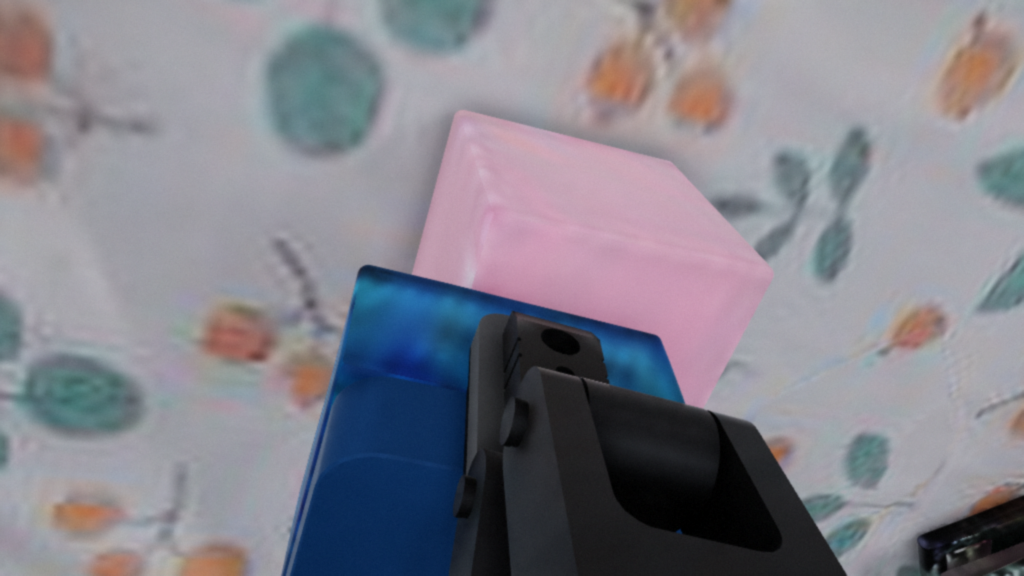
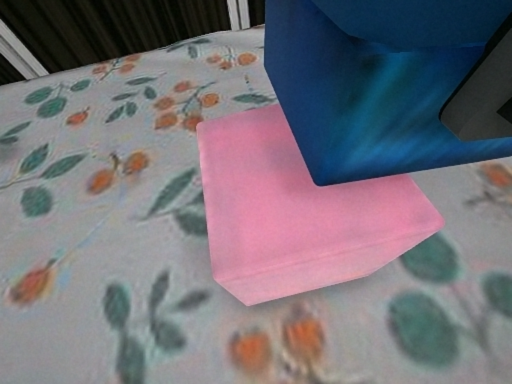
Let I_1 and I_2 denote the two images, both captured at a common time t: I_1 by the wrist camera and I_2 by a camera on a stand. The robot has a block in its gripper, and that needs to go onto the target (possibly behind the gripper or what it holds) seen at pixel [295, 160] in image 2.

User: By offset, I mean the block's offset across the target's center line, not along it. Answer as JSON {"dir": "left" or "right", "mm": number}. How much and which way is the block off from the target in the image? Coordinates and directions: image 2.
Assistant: {"dir": "right", "mm": 20.2}
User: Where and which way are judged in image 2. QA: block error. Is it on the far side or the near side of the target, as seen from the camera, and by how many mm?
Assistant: Far side, 22.4 mm
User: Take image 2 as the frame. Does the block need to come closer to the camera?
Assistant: Yes.
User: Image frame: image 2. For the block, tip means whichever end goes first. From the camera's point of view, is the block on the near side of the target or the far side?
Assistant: The far side.
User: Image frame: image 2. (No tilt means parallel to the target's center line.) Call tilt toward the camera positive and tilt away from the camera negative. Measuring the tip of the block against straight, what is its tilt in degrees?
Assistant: +4°
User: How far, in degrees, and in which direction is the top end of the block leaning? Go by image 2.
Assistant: 5° to the right
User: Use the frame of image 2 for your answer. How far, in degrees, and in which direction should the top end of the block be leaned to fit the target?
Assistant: 5° to the left
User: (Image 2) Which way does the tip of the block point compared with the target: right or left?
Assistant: Left
